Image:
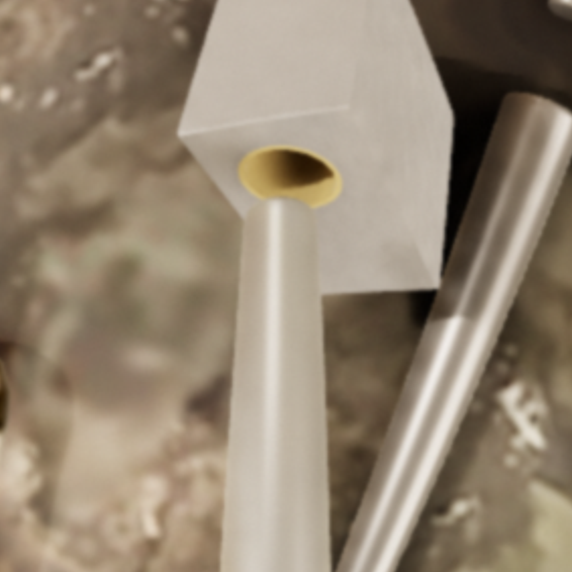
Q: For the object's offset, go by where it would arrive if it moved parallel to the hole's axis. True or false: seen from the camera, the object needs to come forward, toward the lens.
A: False
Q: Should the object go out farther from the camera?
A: Yes
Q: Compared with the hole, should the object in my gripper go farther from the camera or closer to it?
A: It should go farther from the camera.
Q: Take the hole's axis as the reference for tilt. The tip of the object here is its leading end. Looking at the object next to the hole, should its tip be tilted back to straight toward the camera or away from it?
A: Its tip should be tilted back toward the camera.
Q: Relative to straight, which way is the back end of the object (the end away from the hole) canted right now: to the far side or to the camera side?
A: Camera side
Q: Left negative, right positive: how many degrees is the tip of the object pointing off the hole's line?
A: -8°
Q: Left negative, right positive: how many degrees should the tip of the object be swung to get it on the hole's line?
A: 8°
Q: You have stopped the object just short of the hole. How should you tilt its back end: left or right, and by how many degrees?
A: Left, 8°
